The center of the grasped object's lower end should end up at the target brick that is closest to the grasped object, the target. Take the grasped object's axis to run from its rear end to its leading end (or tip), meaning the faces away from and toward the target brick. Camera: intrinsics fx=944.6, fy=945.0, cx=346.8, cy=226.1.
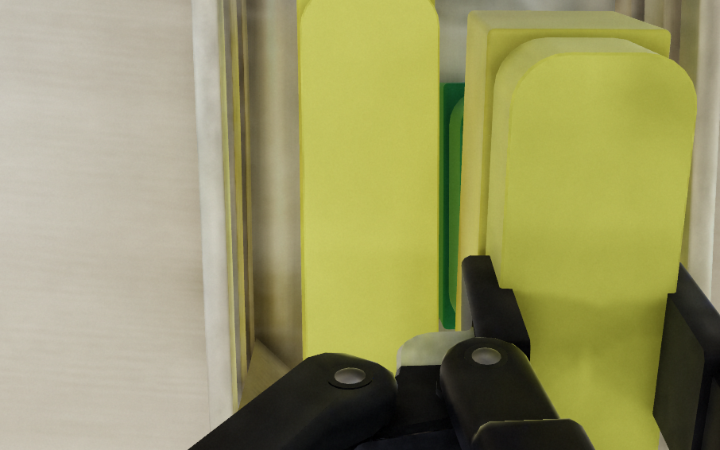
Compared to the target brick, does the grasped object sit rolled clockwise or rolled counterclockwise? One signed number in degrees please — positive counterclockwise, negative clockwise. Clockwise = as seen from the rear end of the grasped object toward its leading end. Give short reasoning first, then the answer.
Across its leading end, its midline runs from [459, 227] to [599, 228]
Matched to the target brick, that would run from [459, 228] to [599, 227]
So it's rolled about 1° clockwise
Answer: -1

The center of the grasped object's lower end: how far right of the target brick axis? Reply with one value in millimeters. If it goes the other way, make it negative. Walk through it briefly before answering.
Leading end at [529, 227], target brick at [521, 221]
Gap along the axis ≈ 7.7 mm
Pushed straight on, it lands at [522, 222]
Its miss has a component of 1.1 px right
Scale that way ≈ 4.32 px/mm
Offset = 1.1 / 4.32 = 0.3 mm
Answer: 0.3

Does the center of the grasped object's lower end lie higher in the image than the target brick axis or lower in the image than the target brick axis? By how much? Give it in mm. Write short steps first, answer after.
Leading end at [529, 227], target brick at [521, 221]
Gap along the axis ≈ 7.7 mm
Pushed straight on, it lands at [522, 222]
Its miss has a component of 0.9 px down in the image
Scale that way ≈ 4.28 px/mm
Offset = 0.9 / 4.28 = 0.2 mm
Answer: lower, 0.2 mm

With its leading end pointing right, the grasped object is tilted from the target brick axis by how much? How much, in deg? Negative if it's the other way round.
3

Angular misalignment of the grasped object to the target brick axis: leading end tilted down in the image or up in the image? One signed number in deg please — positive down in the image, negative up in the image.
-8

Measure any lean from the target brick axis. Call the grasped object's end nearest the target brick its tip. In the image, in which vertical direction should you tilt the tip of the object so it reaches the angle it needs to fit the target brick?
Down
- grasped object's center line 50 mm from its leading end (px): [573, 315]
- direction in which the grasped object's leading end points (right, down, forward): [0.03, -0.30, 0.95]
